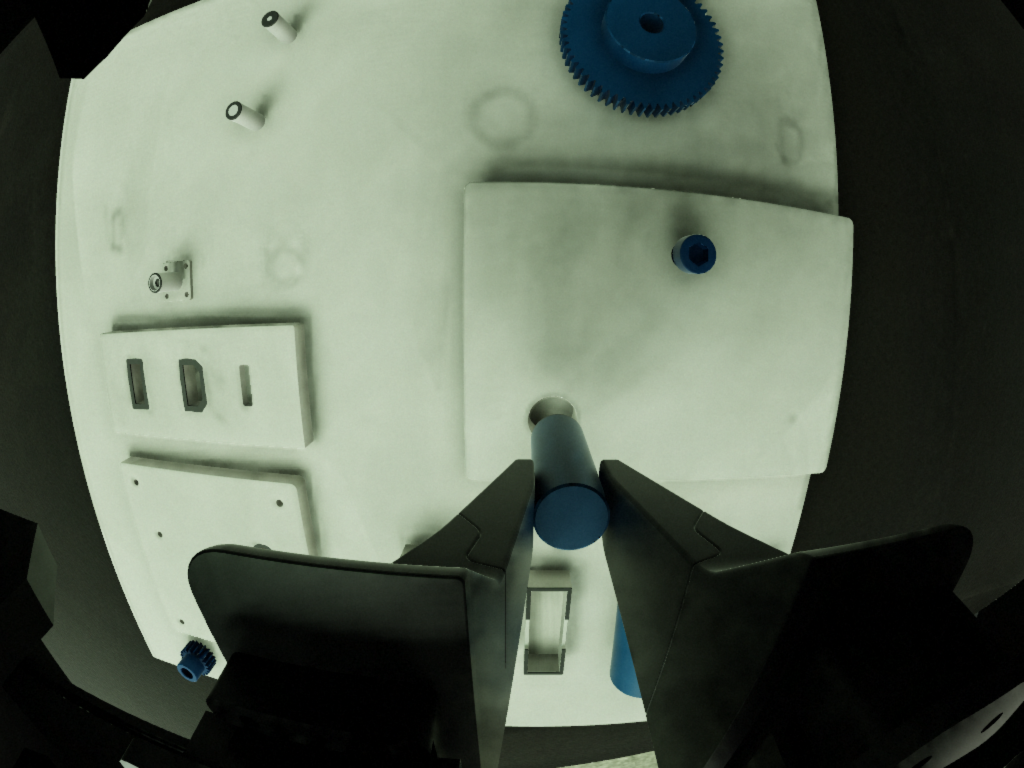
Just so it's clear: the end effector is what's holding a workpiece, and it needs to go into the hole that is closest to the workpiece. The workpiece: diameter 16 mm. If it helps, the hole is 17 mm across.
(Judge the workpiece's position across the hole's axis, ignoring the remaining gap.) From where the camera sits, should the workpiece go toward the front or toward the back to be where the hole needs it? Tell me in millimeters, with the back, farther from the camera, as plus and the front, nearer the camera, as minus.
+1.8 mm
